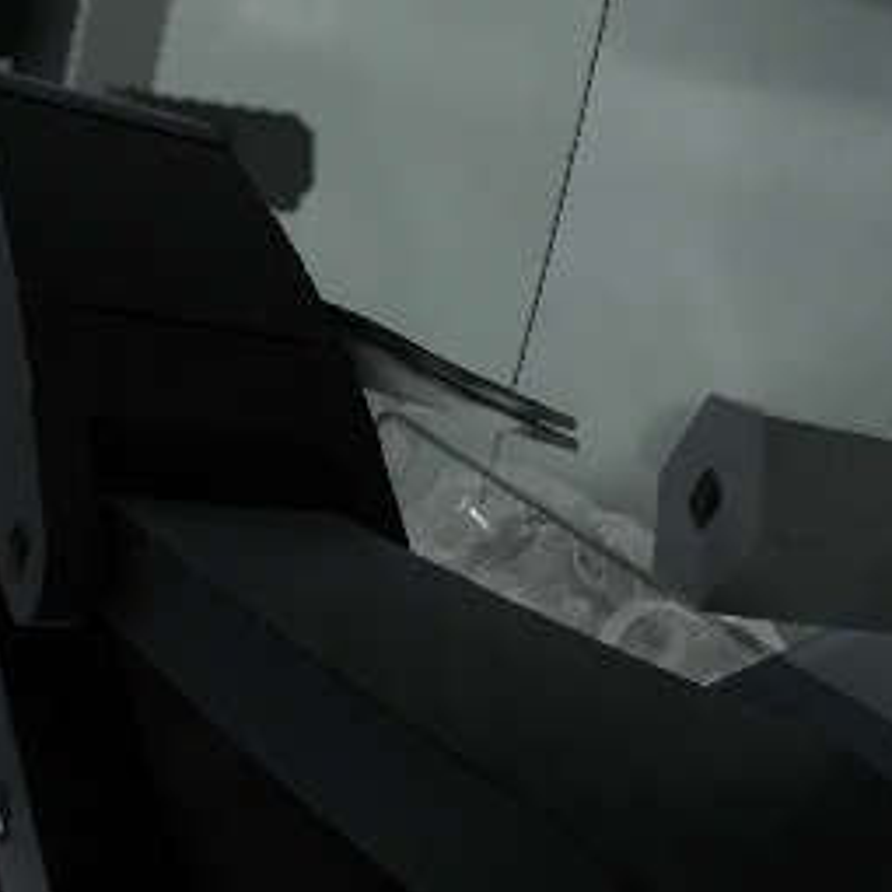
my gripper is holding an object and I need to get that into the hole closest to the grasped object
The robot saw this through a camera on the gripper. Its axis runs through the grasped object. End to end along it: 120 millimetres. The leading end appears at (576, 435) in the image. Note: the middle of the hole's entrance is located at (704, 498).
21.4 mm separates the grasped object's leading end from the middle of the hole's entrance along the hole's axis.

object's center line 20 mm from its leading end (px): (454, 390)
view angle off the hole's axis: 60 deg
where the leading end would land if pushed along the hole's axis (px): (700, 461)
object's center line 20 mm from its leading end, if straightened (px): (449, 406)
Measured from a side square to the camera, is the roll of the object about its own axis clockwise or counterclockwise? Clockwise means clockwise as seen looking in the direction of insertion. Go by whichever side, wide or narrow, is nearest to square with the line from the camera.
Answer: clockwise
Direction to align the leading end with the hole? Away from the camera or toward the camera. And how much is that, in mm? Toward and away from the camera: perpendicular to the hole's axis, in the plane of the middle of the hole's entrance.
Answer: 3.9 mm toward
